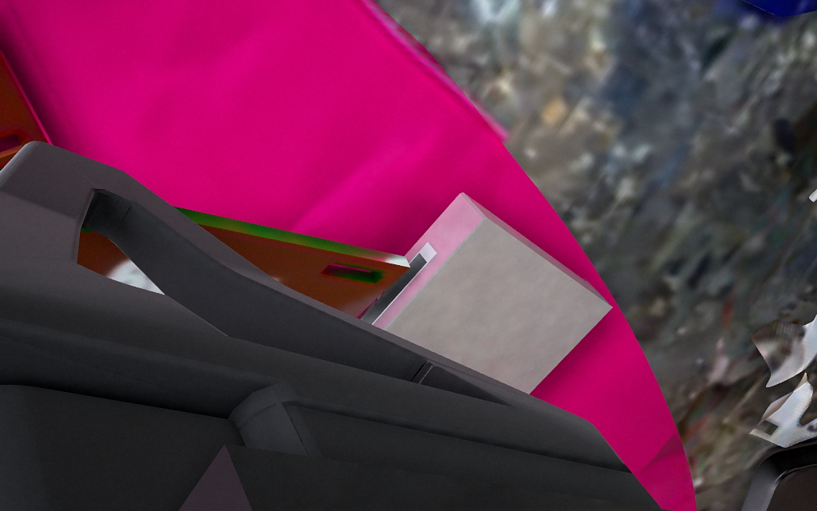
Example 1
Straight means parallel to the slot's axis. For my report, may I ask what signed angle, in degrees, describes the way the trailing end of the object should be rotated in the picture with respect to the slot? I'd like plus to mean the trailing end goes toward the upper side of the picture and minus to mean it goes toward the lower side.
+12.4°
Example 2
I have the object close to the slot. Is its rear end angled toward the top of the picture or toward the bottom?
Bottom
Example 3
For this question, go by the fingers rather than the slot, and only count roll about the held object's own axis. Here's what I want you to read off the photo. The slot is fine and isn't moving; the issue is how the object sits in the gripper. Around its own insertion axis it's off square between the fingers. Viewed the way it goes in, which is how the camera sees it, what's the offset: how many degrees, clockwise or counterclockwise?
15.7 degrees clockwise
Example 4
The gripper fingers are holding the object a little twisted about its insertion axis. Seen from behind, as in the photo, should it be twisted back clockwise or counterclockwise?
Counterclockwise
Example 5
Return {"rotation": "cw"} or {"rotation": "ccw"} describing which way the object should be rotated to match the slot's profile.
{"rotation": "ccw"}
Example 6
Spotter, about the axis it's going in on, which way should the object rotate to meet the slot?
Counterclockwise
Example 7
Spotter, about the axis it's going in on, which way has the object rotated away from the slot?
Clockwise
